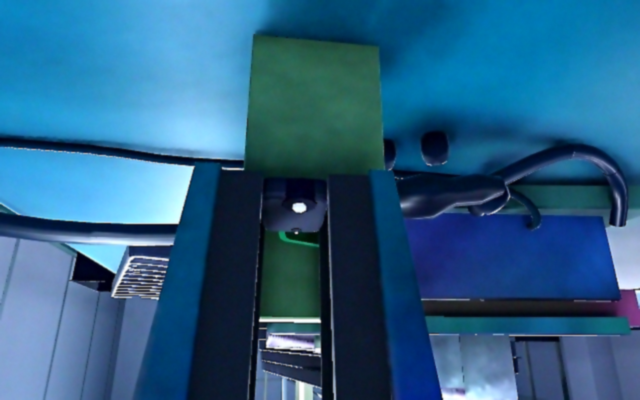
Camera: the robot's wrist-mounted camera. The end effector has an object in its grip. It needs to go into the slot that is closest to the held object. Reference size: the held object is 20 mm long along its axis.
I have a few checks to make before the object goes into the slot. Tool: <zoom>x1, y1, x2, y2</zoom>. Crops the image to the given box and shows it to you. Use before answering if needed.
<zoom>210, 140, 400, 330</zoom>
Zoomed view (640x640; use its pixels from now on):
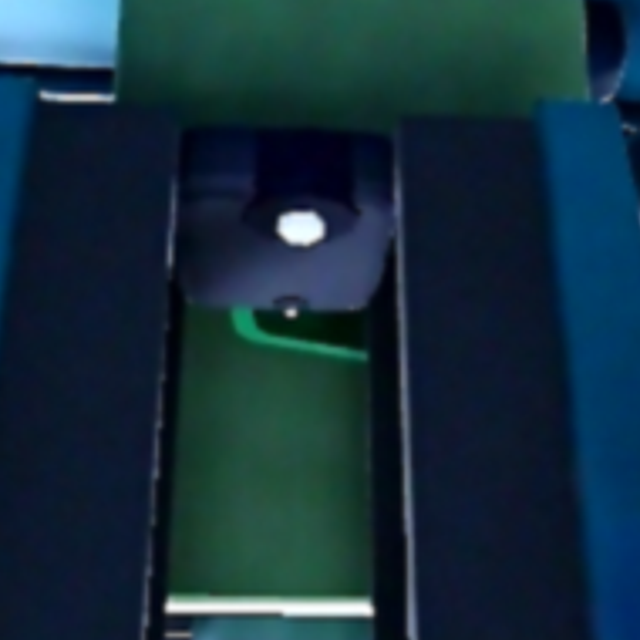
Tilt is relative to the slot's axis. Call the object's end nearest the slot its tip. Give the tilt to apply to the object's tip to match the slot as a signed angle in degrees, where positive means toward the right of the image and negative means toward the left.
-3°
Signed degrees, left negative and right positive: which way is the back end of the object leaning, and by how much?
-3°
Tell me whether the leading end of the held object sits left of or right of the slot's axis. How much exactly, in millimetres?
left, 6 mm
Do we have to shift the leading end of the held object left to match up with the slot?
no
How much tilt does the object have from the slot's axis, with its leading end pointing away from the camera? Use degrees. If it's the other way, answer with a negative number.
-6
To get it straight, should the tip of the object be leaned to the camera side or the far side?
Lean it 6° to the far side.
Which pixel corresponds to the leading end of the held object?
(275, 287)
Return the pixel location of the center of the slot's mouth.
(361, 306)
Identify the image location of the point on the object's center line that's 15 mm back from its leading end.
(285, 190)
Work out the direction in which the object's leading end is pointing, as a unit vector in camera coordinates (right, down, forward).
[-0.10, 0.42, 0.90]
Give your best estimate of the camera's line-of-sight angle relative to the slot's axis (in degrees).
16°
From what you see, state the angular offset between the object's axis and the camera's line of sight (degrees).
22°
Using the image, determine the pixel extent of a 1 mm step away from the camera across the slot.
14.1
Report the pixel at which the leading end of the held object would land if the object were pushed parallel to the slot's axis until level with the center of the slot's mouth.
(273, 297)
